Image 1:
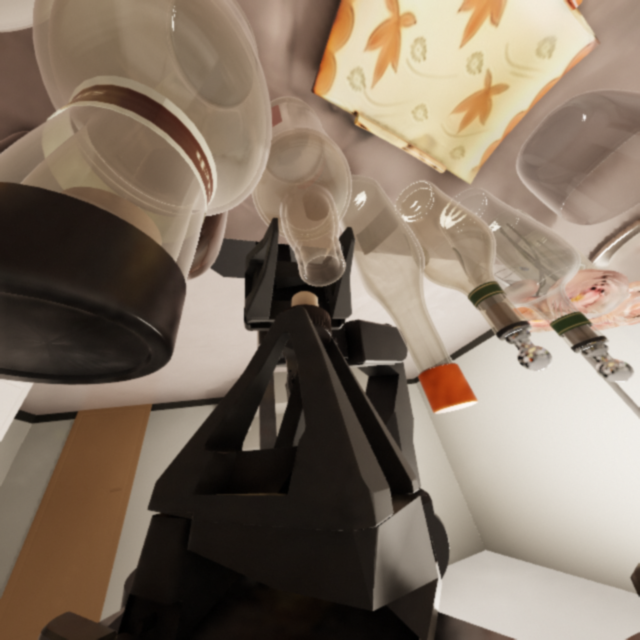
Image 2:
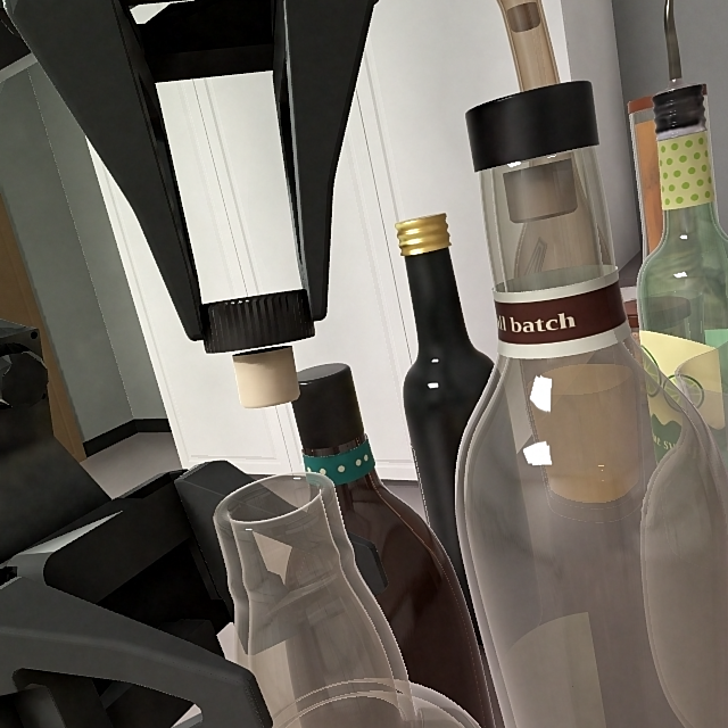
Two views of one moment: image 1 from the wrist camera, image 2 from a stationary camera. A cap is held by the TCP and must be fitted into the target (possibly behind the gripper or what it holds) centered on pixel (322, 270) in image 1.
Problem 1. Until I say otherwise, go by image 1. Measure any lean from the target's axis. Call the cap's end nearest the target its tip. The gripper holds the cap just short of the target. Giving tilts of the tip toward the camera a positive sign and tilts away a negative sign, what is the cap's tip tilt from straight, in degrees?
-2.2°
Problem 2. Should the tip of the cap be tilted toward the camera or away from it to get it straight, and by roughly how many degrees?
Toward the camera, 2.2°
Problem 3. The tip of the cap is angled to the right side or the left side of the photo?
It is angled to the right side.
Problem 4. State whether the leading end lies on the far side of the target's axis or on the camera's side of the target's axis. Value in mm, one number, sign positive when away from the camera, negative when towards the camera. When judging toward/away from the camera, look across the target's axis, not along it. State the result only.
0.2
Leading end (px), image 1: (304,299)
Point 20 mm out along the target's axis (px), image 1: (328,294)
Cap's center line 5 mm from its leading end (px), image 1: (304,305)
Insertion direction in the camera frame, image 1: [-0.17, -0.82, 0.55]
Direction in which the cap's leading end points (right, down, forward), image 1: [-0.04, -0.82, 0.58]
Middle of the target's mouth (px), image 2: (273,497)
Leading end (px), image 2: (271,402)
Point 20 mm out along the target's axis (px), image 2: (253,420)
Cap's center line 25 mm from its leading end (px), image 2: (254,305)
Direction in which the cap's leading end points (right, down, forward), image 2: [0.15, 0.98, 0.11]
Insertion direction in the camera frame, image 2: [0.21, 0.95, 0.22]
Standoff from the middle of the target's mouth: 19.9 mm
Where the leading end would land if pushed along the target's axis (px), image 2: (289,473)
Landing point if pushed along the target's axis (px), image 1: (300,275)
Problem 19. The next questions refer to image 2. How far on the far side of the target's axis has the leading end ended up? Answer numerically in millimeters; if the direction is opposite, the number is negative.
13.6
